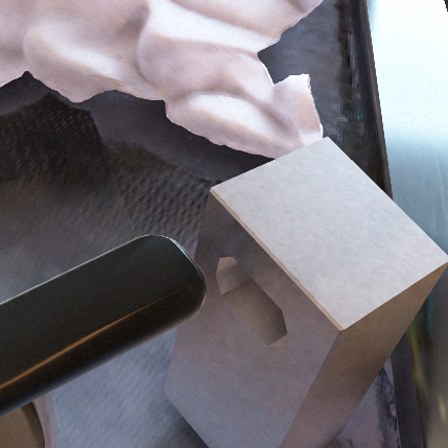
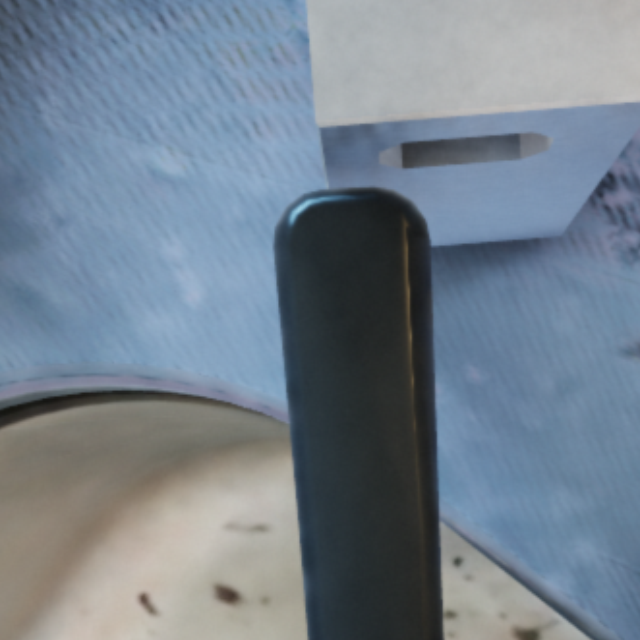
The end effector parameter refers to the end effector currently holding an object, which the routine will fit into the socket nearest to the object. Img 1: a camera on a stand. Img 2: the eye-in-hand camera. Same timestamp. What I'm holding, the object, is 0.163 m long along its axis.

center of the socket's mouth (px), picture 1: (250, 302)
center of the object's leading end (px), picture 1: (190, 264)
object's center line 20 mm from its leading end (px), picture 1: (94, 311)
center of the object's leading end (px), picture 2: (347, 191)
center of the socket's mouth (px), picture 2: (465, 151)
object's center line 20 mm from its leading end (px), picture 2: (357, 368)
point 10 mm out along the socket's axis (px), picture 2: (471, 240)
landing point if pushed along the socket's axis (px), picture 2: (345, 164)
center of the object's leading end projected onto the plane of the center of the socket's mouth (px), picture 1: (203, 257)

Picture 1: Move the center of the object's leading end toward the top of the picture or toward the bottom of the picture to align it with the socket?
down

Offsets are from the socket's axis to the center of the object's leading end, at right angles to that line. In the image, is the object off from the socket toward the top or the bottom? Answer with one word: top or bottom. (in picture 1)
top

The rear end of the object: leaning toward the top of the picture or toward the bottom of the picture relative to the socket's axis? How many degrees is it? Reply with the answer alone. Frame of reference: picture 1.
0°

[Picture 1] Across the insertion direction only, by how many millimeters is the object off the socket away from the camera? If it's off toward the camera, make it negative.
+7.5 mm

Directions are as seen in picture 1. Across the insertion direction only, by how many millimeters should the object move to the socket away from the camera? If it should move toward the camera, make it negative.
-7.5 mm
